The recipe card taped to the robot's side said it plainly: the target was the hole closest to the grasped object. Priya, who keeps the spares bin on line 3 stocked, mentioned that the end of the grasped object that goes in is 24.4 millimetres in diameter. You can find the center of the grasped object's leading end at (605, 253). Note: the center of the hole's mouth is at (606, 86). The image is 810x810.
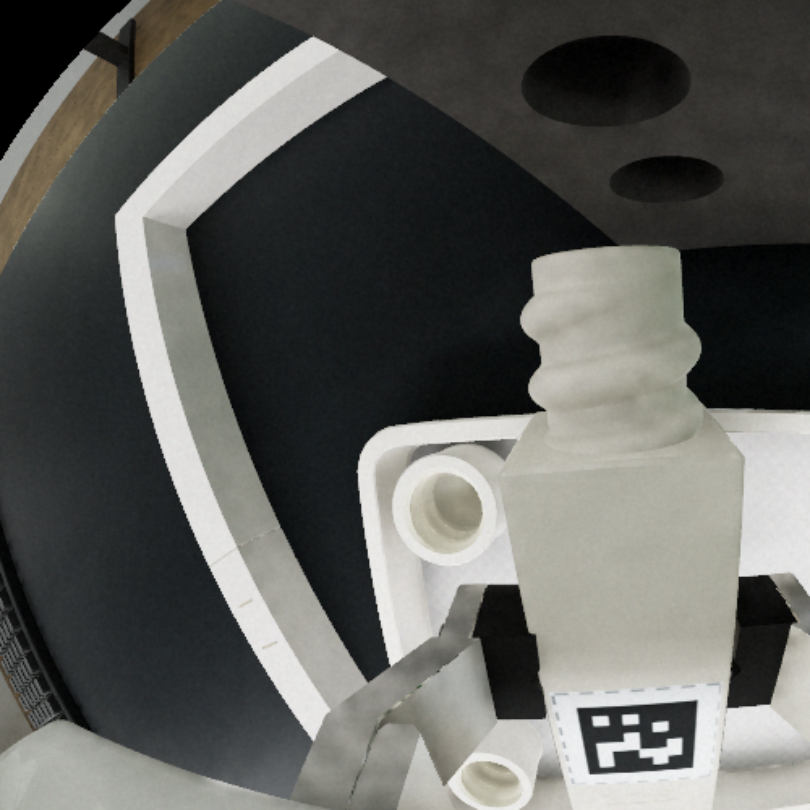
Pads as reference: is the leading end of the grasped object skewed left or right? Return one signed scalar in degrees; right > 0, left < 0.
-1

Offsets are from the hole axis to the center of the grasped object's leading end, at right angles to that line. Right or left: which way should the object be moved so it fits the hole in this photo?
right

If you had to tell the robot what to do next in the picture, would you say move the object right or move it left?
I'd say move it right.

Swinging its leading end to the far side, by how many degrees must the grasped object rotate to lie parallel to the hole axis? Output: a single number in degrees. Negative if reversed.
13

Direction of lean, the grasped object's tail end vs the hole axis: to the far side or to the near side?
far side

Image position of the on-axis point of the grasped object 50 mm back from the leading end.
(628, 573)

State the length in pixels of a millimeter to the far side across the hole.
3.6

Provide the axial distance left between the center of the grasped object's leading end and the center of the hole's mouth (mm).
29 mm

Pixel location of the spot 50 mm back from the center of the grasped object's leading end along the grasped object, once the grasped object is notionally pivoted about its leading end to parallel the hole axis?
(624, 607)

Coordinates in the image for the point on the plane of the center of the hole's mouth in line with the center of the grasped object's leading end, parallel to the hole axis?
(595, 85)

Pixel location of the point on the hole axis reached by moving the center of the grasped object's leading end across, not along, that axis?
(617, 253)
